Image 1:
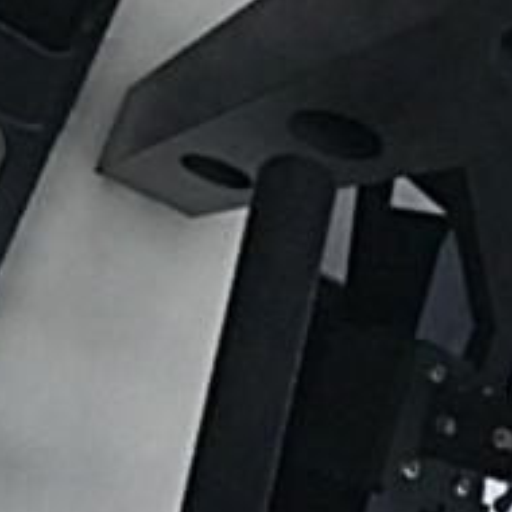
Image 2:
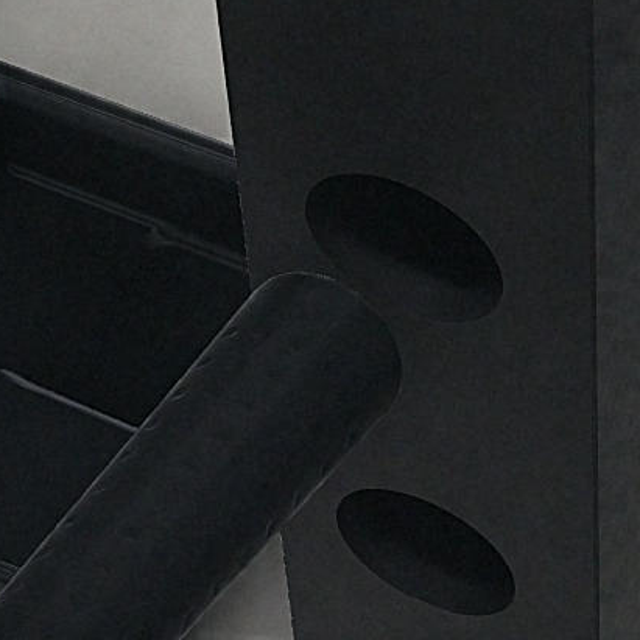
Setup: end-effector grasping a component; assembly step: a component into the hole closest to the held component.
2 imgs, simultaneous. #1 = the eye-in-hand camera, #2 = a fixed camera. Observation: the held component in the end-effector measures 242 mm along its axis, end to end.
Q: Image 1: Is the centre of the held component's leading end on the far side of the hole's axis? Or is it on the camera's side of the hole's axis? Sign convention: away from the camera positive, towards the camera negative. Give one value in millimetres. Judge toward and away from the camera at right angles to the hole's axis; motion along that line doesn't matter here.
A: 2.5
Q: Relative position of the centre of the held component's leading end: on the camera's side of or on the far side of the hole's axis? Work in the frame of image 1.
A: far side
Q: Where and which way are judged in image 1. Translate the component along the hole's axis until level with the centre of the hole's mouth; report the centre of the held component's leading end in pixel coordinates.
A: (312, 133)
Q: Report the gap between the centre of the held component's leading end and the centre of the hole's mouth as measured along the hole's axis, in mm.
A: 13.1 mm
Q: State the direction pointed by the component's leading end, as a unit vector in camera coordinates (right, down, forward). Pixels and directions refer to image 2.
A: [0.51, -0.53, 0.67]
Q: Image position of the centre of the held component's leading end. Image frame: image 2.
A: (331, 339)
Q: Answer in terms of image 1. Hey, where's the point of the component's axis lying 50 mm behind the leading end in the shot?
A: (259, 346)
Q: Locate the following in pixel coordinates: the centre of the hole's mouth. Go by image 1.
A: (335, 136)
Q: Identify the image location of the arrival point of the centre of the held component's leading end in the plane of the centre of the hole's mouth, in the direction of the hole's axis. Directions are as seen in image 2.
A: (376, 263)
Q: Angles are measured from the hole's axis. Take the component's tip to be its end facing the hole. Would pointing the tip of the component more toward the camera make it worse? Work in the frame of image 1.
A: No
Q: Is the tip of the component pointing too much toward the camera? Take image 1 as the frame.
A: No
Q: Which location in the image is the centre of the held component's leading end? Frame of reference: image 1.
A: (298, 175)
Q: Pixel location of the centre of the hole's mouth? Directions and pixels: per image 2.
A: (403, 249)
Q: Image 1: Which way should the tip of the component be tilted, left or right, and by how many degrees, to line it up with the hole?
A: Right, 5 degrees
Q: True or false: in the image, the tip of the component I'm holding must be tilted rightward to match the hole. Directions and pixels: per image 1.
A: True
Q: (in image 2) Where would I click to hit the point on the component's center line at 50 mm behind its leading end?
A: (123, 576)
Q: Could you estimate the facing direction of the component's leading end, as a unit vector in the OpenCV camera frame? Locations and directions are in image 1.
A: [0.18, -0.86, 0.47]
